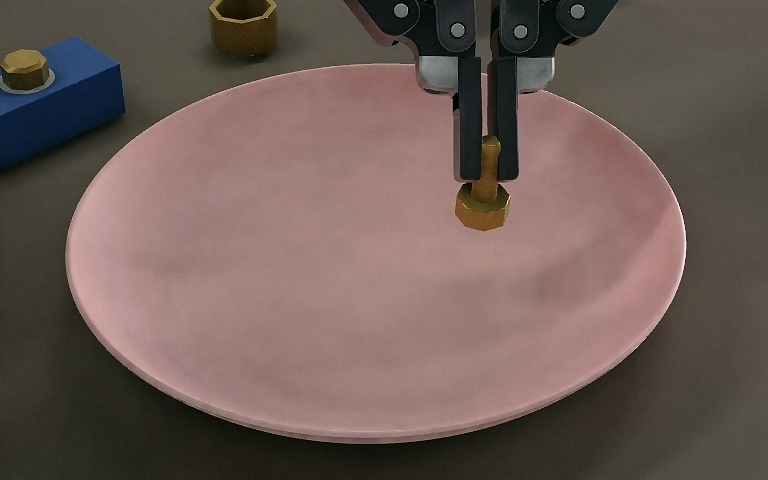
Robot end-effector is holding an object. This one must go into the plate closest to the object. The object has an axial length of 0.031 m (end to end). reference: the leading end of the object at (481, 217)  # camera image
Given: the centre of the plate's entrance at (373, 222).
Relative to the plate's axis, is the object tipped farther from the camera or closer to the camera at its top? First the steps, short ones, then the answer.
If it were straight, the object would be seen about 54° from end-on
It's seen about 50° from end-on
Its top leans 54 - 50 = 4° closer to the camera, so its lower end points farther from the camera
=> Closer
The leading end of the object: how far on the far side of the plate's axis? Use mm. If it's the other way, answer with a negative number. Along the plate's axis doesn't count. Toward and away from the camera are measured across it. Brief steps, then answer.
Lower end at (481, 217), plate at (373, 222)
Gap along the axis ≈ 2.8 mm
Pushed straight in, it lands at (481, 224)
Its miss has a component of 1.8 px closer to the camera
Scale that way ≈ 1.84 px/mm
Offset = 1.8 / 1.84 = 1.0 mm
=> -1.0
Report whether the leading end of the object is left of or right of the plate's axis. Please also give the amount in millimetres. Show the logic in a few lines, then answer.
Lower end at (481, 217), plate at (373, 222)
Gap along the axis ≈ 2.8 mm
Pushed straight in, it lands at (481, 224)
Its miss has a component of 108.0 px right
Scale that way ≈ 3.12 px/mm
Offset = 108.0 / 3.12 = 34.6 mm
=> Right, 34.6 mm
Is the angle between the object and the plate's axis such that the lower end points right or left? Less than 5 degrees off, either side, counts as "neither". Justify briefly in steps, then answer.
Lower end at (481, 217)
30 mm back along its center line: (489, 142)
If it were straight, that would be at (483, 138)
The difference has a component of 5.9 px right
At about 3.26 px/mm, that's 5.9 / 3.26 = 1.8 mm
Its top leans asin(1.8 / 30) = 3° that way, so its lower end points left
=> neither
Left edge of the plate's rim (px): (75, 221)
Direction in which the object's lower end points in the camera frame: [-0.05, 0.76, 0.65]
